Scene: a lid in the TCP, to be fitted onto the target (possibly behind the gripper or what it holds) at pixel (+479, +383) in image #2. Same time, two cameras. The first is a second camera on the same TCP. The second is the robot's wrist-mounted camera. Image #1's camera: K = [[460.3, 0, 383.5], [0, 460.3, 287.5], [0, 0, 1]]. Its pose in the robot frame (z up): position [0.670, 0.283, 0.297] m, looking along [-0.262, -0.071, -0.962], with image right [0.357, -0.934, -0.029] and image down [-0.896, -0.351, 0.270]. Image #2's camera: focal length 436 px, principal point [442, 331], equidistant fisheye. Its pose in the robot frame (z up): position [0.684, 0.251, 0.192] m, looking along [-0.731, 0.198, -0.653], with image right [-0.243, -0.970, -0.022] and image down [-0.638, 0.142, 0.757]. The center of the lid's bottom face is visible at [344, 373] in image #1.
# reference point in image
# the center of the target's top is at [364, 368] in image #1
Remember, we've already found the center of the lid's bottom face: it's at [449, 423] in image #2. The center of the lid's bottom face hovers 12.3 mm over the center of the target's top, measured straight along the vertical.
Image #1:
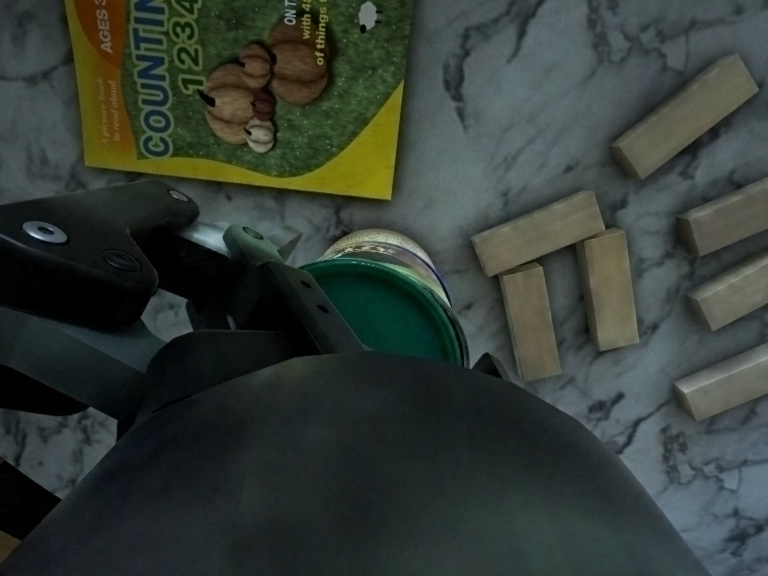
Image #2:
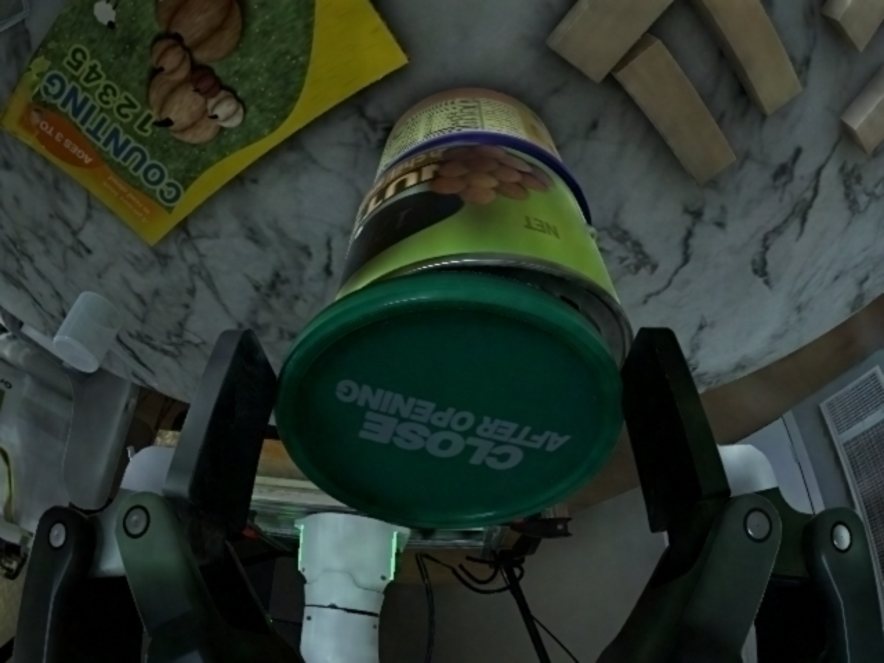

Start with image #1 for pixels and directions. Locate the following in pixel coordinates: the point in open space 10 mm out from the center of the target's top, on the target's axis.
[363, 380]
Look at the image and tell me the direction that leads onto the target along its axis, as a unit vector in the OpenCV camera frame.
[0.03, -0.27, 0.96]
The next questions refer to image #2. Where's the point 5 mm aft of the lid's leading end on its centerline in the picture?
[449, 439]
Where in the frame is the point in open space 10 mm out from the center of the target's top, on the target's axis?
[480, 415]
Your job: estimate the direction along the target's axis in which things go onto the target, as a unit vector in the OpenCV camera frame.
[0.02, -0.76, 0.65]
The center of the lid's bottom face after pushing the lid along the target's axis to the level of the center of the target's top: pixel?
[450, 383]
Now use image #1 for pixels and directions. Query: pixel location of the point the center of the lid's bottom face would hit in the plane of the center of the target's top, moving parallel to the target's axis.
[348, 359]
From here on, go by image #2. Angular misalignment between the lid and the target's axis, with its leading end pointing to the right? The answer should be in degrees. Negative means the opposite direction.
-1
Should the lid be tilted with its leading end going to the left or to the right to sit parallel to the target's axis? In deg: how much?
right, 1°
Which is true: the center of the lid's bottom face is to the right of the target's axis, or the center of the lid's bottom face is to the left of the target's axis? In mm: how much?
left, 8 mm
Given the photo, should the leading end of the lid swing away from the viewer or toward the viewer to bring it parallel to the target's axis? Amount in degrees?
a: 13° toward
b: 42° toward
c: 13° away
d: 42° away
a
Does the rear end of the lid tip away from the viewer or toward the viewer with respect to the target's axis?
toward
